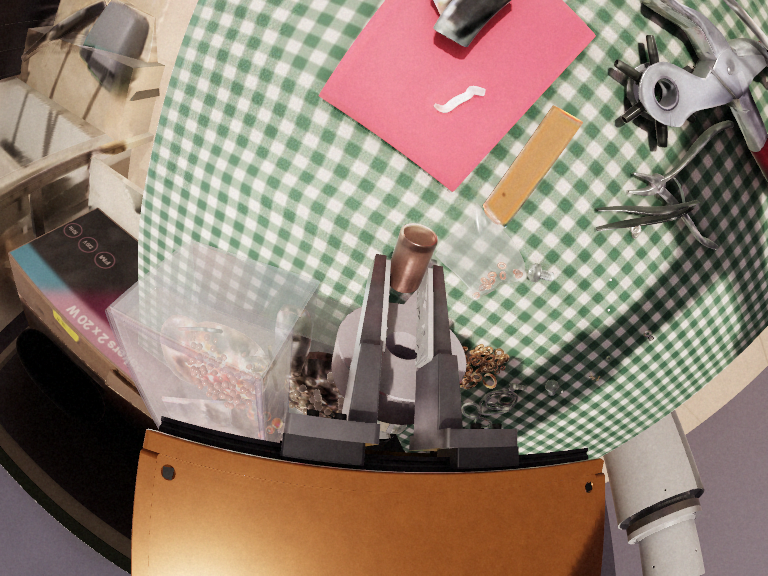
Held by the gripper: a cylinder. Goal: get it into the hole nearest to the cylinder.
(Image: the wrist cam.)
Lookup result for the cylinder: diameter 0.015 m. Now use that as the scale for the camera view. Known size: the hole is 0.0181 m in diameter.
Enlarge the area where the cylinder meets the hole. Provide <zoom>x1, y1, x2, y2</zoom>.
<zoom>240, 170, 480, 410</zoom>
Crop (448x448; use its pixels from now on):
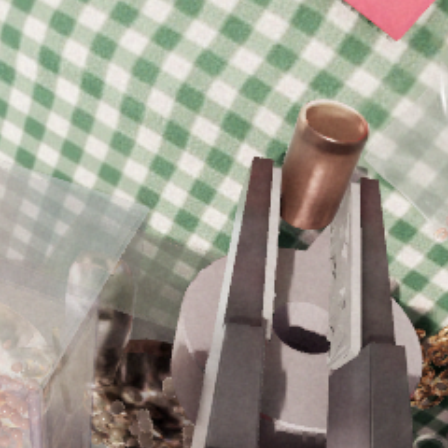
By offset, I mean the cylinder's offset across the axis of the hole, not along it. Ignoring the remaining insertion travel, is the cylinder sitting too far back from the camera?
Yes.
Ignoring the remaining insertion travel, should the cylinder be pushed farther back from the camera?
No.
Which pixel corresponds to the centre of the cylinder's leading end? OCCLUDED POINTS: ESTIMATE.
(302, 208)
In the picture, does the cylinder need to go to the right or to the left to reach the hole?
It needs to go to the right.
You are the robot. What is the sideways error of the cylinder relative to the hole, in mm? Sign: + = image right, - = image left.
-10.6 mm
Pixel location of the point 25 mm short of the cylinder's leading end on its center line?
(334, 122)
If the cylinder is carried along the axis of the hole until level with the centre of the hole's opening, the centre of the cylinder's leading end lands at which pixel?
(272, 301)
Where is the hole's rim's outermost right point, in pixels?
(340, 339)
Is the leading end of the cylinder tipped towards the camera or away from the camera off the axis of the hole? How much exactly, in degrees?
Away, 9.2°
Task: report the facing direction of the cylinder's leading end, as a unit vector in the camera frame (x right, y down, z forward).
[-0.22, 0.69, 0.69]
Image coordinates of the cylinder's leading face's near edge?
(294, 229)
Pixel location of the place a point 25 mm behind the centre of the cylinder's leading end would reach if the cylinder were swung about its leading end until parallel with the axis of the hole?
(334, 112)
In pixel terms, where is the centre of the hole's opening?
(306, 326)
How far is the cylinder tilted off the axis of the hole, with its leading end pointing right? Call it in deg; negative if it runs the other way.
-2.1
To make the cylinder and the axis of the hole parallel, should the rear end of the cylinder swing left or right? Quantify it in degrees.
Left, 2.1°
